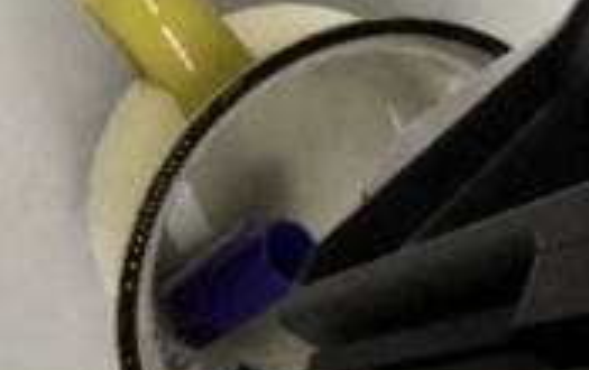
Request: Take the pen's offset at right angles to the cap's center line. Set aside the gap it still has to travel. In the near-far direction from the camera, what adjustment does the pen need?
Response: Move it nearer the camera.
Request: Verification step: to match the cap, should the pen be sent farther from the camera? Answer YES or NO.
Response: NO
